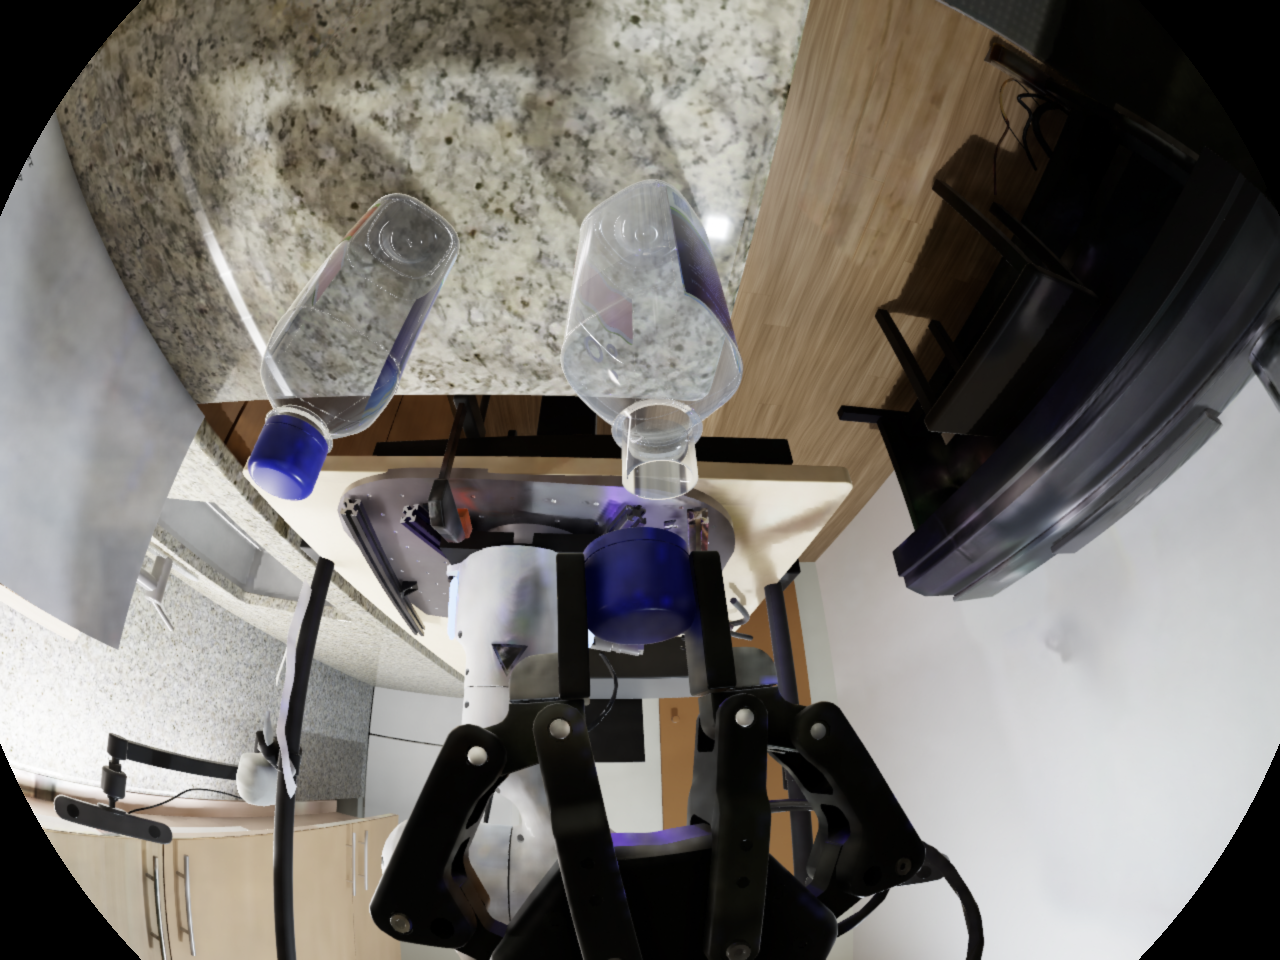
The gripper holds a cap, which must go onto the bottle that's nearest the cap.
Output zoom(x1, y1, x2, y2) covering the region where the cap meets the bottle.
zoom(470, 370, 800, 700)
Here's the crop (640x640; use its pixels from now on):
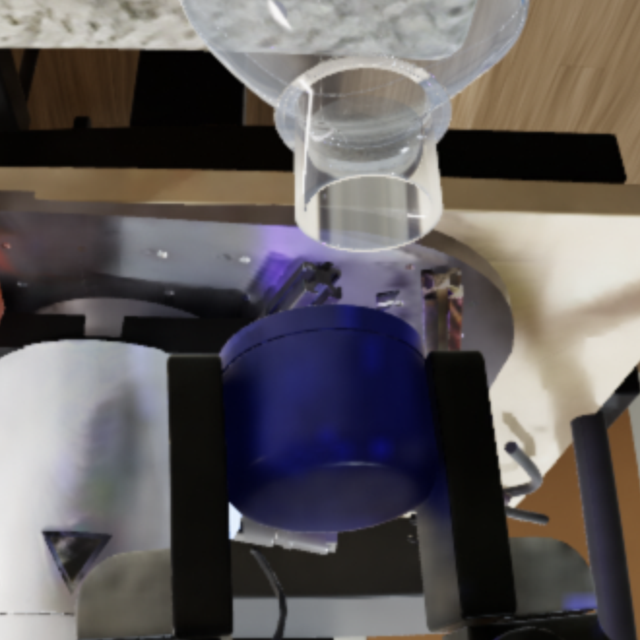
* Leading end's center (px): (321, 362)
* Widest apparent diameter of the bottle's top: 149 px
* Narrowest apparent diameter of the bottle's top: 82 px
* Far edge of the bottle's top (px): (368, 251)
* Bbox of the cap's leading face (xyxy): [217, 302, 424, 411]
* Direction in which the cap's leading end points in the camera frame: [-0.08, -0.76, 0.64]
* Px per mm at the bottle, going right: 5.9
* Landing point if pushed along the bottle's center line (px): (318, 191)
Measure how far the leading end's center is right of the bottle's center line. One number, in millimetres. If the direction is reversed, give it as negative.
-8
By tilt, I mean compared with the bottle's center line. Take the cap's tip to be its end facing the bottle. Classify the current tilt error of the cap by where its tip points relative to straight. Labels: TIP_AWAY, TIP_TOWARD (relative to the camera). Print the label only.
TIP_AWAY
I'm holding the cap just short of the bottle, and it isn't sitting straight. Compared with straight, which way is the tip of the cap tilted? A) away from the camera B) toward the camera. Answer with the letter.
A
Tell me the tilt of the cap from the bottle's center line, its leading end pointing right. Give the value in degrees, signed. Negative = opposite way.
-4
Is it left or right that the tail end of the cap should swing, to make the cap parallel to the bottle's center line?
Left
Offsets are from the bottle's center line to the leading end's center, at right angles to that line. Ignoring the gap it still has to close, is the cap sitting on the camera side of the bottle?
Yes
